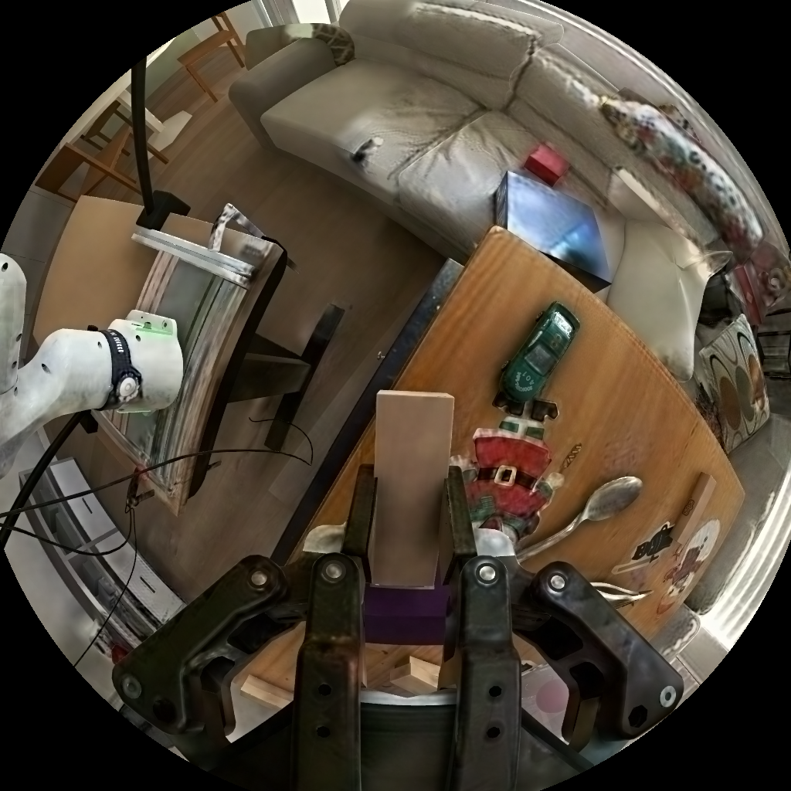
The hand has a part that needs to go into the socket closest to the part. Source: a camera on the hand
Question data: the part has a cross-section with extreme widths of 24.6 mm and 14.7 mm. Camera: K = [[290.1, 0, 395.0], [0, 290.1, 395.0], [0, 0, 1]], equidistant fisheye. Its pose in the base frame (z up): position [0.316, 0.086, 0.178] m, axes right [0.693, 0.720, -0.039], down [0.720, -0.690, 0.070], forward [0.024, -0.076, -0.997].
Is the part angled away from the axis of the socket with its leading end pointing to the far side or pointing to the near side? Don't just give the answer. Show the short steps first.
If it were straight, the part would be seen about 39° from end-on
It's seen about 49° from end-on
Its back end leans 49 - 39 = 10° to the far side, so its leading end points to the near side
=> Near side
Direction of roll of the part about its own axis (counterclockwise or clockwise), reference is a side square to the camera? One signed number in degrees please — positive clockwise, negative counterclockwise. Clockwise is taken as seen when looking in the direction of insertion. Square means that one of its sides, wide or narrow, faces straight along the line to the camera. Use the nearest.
-3
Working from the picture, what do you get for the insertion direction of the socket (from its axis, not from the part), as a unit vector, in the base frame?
[0.67, -0.71, -0.21]
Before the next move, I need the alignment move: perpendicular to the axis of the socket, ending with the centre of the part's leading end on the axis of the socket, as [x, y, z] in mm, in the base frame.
[-1.8, 2.5, -14.2]
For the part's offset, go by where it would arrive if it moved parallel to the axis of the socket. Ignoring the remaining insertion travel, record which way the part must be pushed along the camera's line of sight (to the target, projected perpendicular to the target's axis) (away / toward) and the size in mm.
Away, 14.6 mm
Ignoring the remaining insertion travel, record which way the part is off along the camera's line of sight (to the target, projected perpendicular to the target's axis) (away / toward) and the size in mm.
Toward, 14.6 mm
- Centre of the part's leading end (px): (402, 574)
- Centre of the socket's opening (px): (402, 574)
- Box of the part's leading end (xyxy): [371, 562, 433, 586]
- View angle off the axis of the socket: 39°
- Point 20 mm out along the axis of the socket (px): (404, 547)
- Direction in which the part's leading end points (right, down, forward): [-0.05, 0.99, 0.10]
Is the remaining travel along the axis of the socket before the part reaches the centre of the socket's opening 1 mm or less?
No
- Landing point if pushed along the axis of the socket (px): (400, 597)
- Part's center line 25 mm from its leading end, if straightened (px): (406, 533)
